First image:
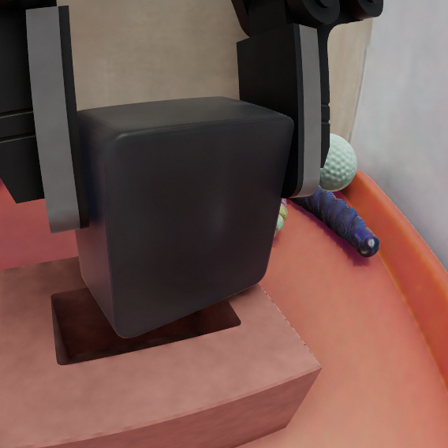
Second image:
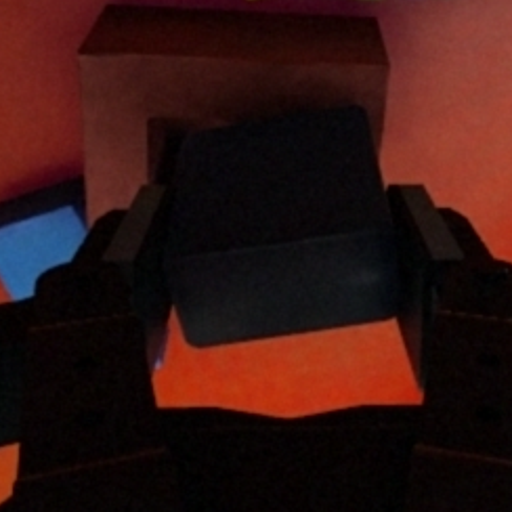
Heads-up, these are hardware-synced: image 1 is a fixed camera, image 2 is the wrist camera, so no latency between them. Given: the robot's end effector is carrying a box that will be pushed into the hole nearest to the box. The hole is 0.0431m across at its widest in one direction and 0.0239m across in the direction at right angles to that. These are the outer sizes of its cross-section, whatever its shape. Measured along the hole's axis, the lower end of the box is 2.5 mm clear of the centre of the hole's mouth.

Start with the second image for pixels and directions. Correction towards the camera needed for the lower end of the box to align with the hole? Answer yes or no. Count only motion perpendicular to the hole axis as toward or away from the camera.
no
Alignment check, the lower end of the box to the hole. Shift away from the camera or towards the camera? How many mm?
4.5 mm away
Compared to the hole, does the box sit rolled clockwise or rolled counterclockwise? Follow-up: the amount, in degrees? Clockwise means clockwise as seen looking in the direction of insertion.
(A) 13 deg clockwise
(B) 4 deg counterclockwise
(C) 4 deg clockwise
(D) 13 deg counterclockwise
D
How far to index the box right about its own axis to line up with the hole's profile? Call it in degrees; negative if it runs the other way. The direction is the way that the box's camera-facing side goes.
13
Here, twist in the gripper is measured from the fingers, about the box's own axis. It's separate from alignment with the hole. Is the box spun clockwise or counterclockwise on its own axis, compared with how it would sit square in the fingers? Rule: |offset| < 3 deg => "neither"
counterclockwise
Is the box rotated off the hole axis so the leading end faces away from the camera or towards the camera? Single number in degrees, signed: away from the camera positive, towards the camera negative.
-1
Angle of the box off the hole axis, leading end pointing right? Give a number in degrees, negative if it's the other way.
-1
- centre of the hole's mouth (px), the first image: [141, 310]
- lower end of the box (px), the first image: [175, 283]
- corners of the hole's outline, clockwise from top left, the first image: [49, 294], [204, 265], [243, 324], [57, 366]
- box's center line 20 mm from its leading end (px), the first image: [180, 213]
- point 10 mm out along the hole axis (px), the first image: [140, 278]
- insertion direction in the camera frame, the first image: [0.00, 0.80, 0.60]
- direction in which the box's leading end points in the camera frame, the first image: [-0.02, 0.79, 0.61]
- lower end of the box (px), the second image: [282, 157]
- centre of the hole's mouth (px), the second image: [239, 165]
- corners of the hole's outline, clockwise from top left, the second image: [146, 116], [333, 124], [326, 210], [148, 203]
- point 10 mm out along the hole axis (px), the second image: [236, 190]
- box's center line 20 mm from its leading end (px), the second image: [282, 211]
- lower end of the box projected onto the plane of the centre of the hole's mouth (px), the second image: [282, 151]
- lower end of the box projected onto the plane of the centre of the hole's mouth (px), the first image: [175, 291]
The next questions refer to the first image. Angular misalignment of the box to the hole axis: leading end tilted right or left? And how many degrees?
1 deg left
